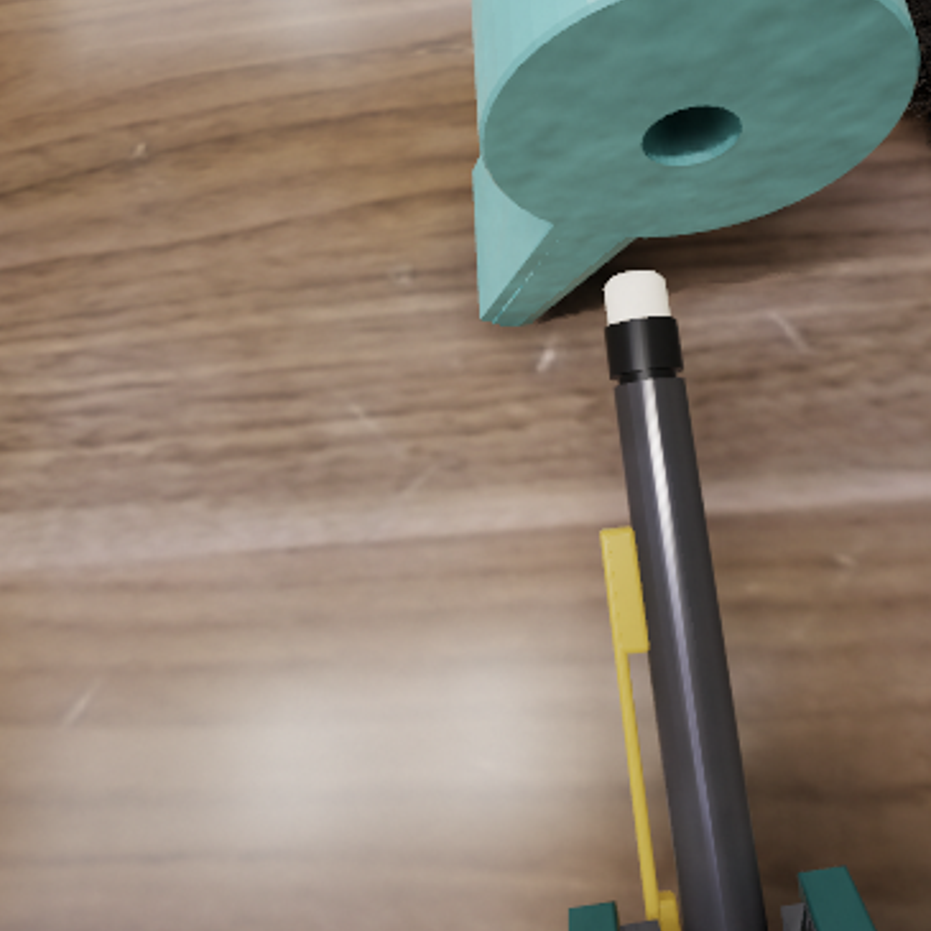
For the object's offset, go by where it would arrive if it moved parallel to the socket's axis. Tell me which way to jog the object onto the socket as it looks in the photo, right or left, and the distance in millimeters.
Right, 8.1 millimeters
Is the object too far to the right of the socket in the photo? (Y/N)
N
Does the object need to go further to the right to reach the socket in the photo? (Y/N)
Y
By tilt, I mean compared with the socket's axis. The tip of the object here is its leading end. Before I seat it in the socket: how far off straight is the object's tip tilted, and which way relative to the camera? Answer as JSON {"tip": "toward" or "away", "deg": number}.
{"tip": "toward", "deg": 9}
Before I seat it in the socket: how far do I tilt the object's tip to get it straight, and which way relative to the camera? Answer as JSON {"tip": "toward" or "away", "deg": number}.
{"tip": "away", "deg": 9}
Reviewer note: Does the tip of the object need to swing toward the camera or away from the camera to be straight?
The tip needs to swing 9° away from the camera.
